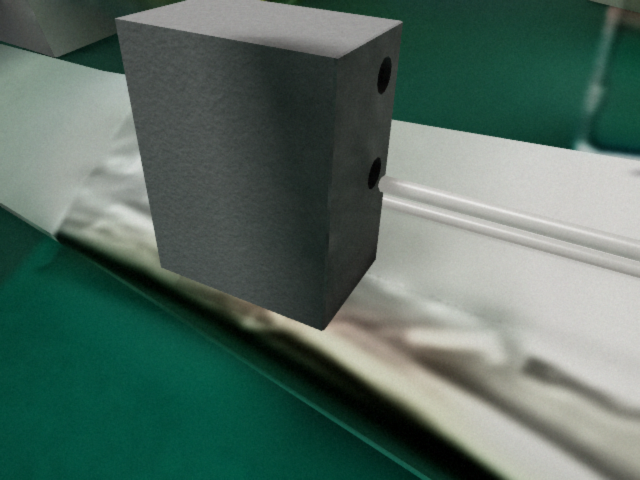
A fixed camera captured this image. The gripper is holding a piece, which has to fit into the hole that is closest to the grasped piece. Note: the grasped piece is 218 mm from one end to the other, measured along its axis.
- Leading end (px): (381, 183)
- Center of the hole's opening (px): (374, 173)
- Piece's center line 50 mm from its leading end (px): (575, 234)
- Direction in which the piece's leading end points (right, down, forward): [-0.85, -0.29, 0.44]
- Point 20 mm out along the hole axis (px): (444, 191)
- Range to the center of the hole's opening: 14.8 cm
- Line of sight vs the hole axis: 72 degrees
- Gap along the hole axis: 3.2 mm
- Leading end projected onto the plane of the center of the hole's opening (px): (370, 180)

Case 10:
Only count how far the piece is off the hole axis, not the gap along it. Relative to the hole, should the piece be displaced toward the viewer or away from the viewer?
Away from the viewer

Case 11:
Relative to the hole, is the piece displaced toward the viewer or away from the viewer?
Toward the viewer

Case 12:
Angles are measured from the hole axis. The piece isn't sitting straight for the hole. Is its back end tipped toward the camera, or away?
Toward

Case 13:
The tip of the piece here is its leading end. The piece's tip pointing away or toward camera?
away
